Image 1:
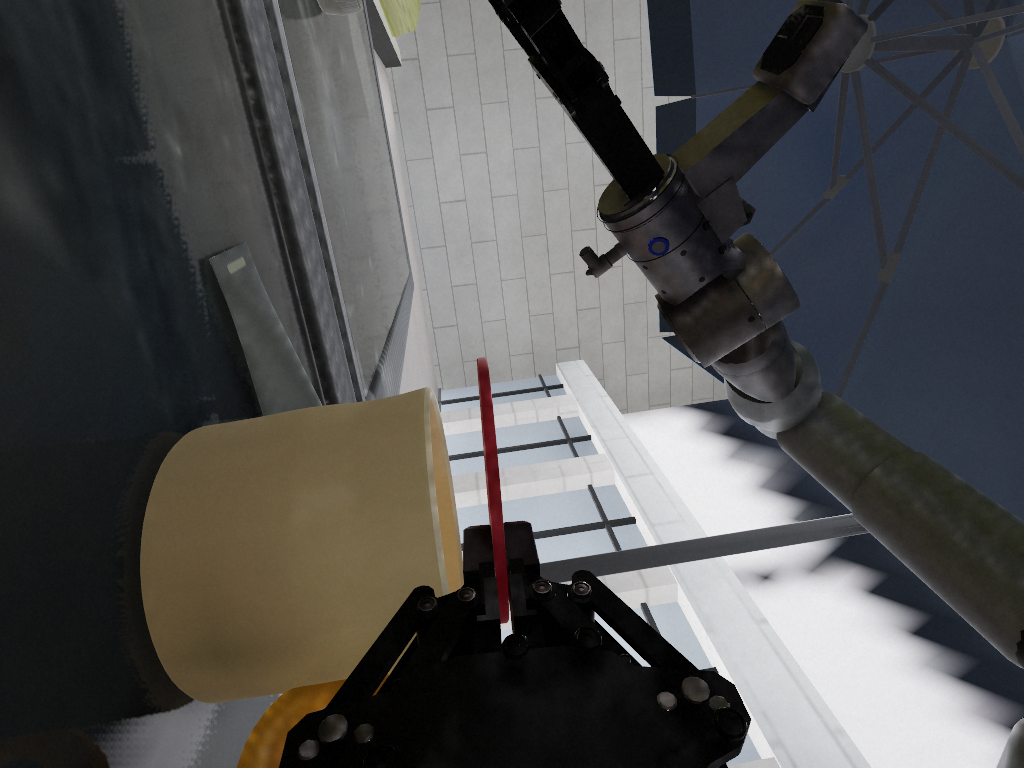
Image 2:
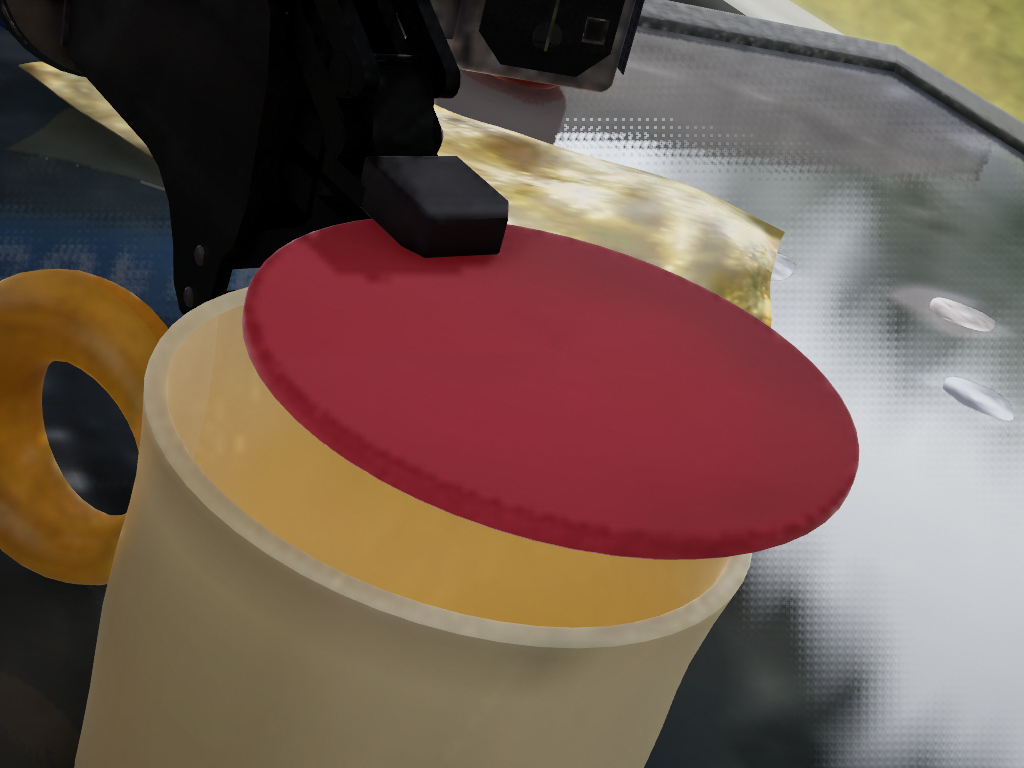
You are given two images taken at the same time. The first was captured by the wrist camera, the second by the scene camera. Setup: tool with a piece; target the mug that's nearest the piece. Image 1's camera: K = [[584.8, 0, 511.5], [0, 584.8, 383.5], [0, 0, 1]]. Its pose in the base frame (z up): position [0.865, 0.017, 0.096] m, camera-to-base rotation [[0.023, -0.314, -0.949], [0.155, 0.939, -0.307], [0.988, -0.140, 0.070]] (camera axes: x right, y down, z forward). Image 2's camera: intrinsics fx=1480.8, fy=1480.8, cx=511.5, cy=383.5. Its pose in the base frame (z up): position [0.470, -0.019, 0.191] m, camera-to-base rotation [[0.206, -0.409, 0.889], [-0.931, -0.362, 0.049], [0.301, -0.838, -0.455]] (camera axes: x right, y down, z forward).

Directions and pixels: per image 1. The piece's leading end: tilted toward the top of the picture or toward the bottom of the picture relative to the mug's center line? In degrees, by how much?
3 degrees up
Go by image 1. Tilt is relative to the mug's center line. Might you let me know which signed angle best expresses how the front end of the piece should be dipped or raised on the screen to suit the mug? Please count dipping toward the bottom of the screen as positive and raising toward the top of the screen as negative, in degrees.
+3°
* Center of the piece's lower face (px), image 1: (487, 485)
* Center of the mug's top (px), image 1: (450, 520)
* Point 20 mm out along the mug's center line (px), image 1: (508, 511)
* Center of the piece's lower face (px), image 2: (553, 371)
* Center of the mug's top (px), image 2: (462, 429)
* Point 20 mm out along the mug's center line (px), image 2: (502, 312)
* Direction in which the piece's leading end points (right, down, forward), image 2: [-0.24, 0.85, 0.46]
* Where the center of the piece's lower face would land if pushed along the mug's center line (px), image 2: (523, 450)
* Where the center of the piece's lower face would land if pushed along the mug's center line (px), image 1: (447, 491)
